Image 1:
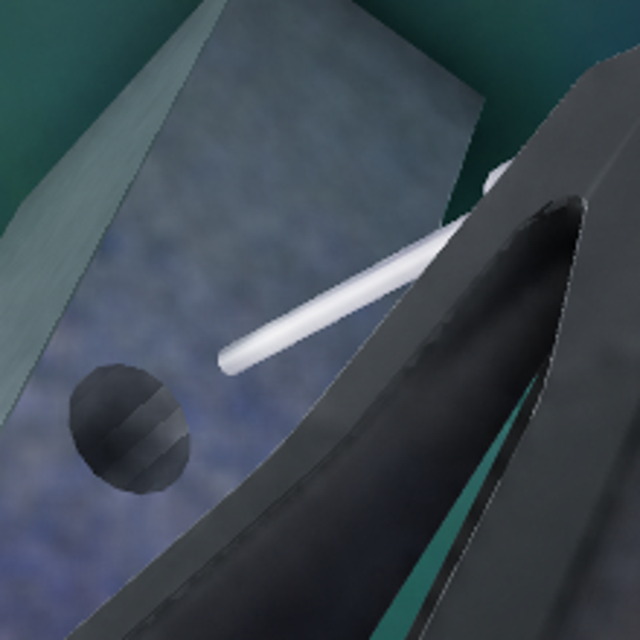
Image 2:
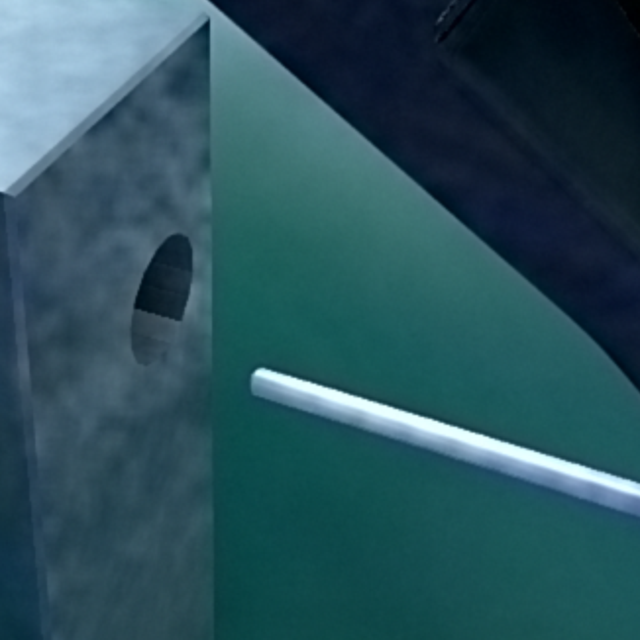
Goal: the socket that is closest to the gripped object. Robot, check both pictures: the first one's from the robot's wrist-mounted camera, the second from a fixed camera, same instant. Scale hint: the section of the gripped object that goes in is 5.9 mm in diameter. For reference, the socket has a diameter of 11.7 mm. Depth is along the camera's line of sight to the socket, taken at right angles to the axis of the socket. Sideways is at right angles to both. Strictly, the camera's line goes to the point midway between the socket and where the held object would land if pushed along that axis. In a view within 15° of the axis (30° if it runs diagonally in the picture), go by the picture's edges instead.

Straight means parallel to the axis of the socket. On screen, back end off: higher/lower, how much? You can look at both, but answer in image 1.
Lower, 8°

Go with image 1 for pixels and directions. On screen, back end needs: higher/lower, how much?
Higher, 8°
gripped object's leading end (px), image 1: (226, 362)
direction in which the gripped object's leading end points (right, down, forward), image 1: [-0.57, 0.45, 0.69]
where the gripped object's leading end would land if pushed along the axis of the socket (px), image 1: (169, 412)
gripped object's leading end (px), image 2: (253, 380)
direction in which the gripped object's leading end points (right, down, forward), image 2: [-0.89, -0.16, 0.44]
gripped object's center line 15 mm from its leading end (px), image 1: (333, 303)
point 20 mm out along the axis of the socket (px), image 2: (379, 359)
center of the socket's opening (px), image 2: (163, 298)
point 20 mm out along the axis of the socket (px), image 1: (250, 322)
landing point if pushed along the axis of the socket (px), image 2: (150, 349)
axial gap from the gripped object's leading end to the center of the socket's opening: 9.8 mm
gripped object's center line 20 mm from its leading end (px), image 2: (474, 449)

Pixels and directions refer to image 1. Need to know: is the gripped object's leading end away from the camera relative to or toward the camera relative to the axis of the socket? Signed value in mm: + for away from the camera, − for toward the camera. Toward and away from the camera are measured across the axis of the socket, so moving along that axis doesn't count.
4.3

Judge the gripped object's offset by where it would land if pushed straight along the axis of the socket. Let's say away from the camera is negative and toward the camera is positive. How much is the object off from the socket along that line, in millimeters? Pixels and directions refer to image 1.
-4.3 mm
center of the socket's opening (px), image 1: (130, 428)

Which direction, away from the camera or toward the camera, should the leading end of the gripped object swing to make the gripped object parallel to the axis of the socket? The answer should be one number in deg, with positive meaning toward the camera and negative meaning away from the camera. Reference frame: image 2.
8

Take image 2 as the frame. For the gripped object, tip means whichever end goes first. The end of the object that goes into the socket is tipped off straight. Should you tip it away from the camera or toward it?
toward
